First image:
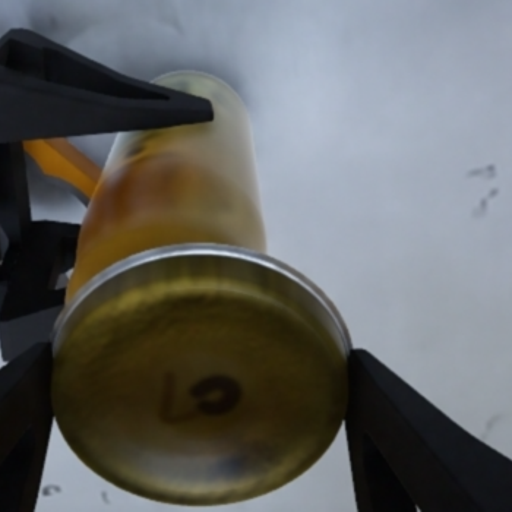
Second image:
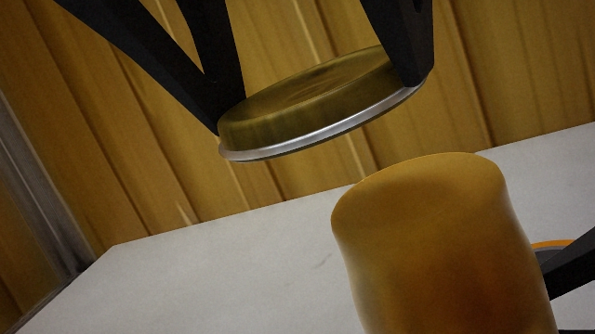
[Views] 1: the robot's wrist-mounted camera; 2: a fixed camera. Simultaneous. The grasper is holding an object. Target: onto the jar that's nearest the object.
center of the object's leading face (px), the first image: (200, 368)
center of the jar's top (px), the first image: (164, 323)
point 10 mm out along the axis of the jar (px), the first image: (160, 351)
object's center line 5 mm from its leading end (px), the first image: (200, 387)
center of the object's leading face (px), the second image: (323, 113)
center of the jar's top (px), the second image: (408, 185)
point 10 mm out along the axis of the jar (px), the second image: (398, 154)
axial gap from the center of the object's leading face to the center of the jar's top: 30.8 mm
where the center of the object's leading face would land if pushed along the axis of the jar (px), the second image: (361, 213)
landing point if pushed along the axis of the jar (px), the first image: (204, 276)
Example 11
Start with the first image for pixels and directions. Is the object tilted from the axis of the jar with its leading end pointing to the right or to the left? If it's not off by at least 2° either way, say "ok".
ok
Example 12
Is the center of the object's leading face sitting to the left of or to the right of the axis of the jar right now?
right
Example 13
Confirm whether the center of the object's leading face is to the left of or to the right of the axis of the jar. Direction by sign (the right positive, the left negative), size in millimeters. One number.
8.8
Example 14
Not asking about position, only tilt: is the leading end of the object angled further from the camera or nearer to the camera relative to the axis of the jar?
further
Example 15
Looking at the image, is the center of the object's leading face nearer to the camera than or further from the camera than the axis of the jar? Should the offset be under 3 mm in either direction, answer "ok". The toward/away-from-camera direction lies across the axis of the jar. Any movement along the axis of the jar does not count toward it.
nearer
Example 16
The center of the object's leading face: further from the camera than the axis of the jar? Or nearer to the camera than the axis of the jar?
nearer
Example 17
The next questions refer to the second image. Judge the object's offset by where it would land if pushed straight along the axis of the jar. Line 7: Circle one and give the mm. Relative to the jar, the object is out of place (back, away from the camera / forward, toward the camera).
Forward, toward the camera, 8.6 mm
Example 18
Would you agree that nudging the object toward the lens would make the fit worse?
Yes
